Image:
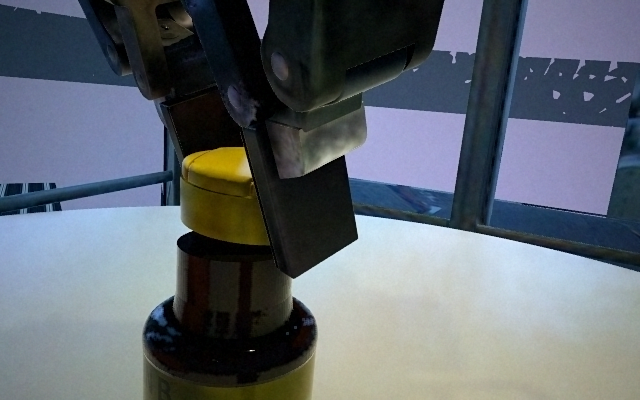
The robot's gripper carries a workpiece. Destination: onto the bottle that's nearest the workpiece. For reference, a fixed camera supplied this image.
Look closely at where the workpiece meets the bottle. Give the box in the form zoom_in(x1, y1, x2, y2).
zoom_in(90, 110, 360, 380)
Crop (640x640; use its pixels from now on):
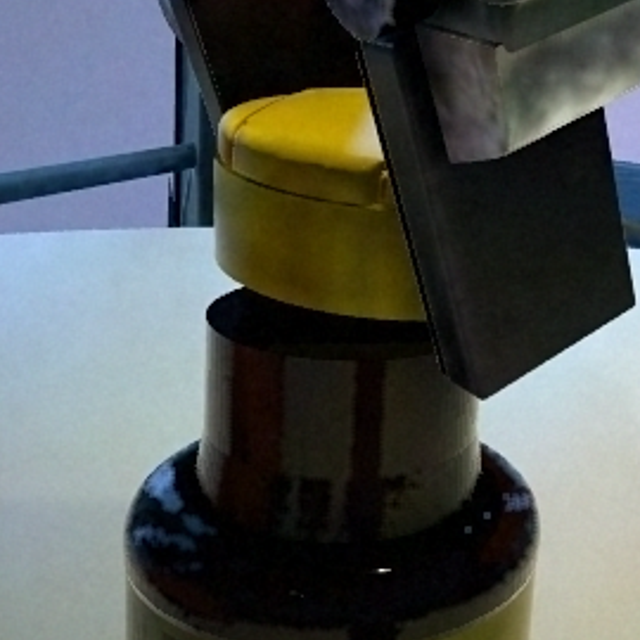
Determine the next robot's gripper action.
Swing the workpiece's tail end 3 degrees further from the camera, pivoting on its lower end. Shift the workpiece 4.6 mm to the left. Then slide it straight on.
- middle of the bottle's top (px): (348, 313)
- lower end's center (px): (391, 258)
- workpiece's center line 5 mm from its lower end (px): (394, 217)
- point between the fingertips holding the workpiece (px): (428, 286)
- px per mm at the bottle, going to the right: 8.6
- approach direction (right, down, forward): [-0.08, 0.97, 0.21]
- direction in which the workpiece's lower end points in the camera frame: [-0.12, 0.96, 0.26]
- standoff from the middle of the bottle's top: 7.2 mm
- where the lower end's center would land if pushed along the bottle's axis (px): (388, 317)
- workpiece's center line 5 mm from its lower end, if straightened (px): (393, 216)
